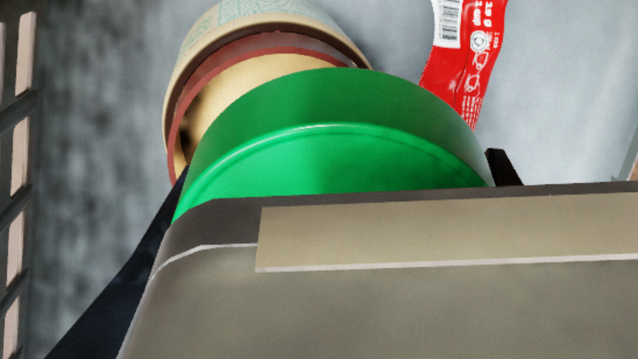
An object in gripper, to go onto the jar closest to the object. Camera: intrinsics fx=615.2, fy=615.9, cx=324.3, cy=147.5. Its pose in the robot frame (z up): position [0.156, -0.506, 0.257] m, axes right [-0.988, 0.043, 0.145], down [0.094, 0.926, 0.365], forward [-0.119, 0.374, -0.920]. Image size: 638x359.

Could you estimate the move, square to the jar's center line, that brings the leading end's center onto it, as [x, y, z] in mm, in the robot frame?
[9.7, 0.1, 0.0]
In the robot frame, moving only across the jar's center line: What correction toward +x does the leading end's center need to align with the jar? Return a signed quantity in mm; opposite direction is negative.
9.7
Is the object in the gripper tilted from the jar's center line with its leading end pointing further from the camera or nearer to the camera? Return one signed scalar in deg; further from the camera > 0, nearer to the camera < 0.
-7.7
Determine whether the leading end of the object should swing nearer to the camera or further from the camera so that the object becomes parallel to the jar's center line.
Further
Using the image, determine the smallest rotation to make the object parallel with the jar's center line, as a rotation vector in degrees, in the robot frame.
[10, -10, 0]
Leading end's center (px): (338, 205)
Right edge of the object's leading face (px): (490, 179)
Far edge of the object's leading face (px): (370, 309)
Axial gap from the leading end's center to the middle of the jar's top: 28.8 mm
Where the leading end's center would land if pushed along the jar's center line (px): (320, 155)
